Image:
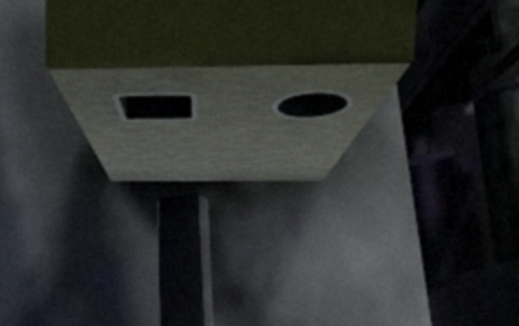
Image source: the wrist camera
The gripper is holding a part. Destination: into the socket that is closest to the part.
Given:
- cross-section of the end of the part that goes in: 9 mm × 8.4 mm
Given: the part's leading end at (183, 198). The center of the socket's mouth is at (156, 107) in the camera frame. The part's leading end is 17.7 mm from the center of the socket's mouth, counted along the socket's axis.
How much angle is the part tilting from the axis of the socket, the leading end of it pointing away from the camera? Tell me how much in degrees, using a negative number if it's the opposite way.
-2
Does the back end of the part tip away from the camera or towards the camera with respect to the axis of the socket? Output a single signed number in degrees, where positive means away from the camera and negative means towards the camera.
2
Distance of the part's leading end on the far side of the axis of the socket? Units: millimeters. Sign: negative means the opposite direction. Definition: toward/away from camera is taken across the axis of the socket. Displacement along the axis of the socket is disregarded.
-0.1
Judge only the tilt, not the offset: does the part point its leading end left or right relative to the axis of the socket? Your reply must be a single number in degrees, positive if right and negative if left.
-4
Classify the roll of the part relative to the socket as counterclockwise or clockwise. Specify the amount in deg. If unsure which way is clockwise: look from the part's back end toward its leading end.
Counterclockwise, 15°
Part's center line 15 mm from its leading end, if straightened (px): (181, 274)
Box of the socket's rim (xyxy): [118, 94, 192, 119]
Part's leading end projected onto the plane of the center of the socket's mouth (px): (185, 107)
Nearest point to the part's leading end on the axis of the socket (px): (155, 198)
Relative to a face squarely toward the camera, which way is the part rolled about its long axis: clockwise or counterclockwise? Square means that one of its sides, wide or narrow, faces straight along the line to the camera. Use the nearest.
Counterclockwise
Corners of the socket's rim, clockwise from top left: (118, 95), (191, 94), (192, 118), (126, 119)
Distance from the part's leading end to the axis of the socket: 5.7 mm
